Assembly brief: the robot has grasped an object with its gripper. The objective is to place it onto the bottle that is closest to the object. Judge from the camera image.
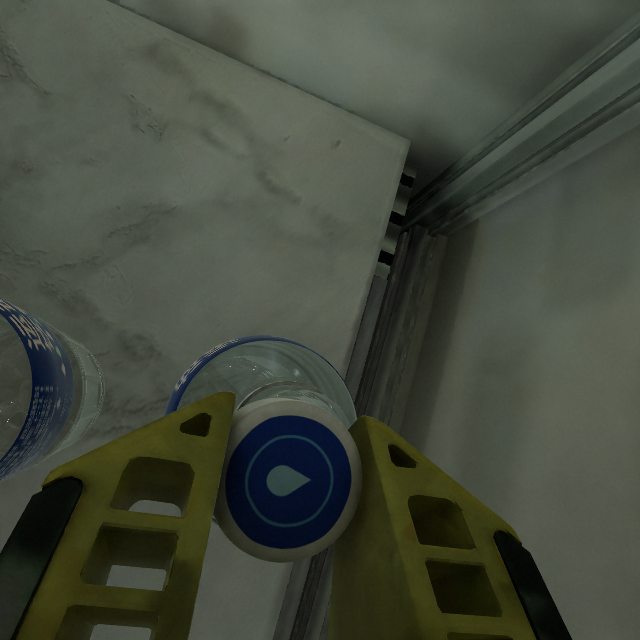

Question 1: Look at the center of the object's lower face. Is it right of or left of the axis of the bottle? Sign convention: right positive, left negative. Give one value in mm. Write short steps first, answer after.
Leading end at (275, 468), bottle at (300, 447)
Gap along the axis ≈ 1.5 mm
Pushed straight on, it lands at (274, 467)
Its miss has a component of 26.2 px left
Scale that way ≈ 4.36 px/mm
Offset = 26.2 / 4.36 = 6.0 mm
So: -6.0

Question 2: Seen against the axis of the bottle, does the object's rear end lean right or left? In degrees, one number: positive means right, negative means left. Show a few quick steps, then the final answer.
Leading end at (275, 468)
10 mm back along its center line: (284, 476)
If it were straight, that would be at (285, 476)
The difference has a component of 0.5 px left
At about 4.9 px/mm, that's 0.5 / 4.9 = 0.1 mm
Its rear end leans asin(0.1 / 10) = 1° that way, so its leading end points right
So: -1

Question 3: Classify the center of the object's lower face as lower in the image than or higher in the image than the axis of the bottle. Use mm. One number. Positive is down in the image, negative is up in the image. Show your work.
Leading end at (275, 468), bottle at (300, 447)
Gap along the axis ≈ 1.5 mm
Pushed straight on, it lands at (274, 467)
Its miss has a component of 19.4 px down in the image
Scale that way ≈ 4.58 px/mm
Offset = 19.4 / 4.58 = 4.2 mm
So: 4.2

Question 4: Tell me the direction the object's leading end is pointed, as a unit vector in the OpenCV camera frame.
[-0.26, 0.14, 0.95]

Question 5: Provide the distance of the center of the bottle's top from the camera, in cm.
11.6 cm

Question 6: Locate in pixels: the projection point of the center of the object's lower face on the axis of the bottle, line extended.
(302, 448)

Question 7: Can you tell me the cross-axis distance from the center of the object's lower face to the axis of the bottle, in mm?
7.4 mm
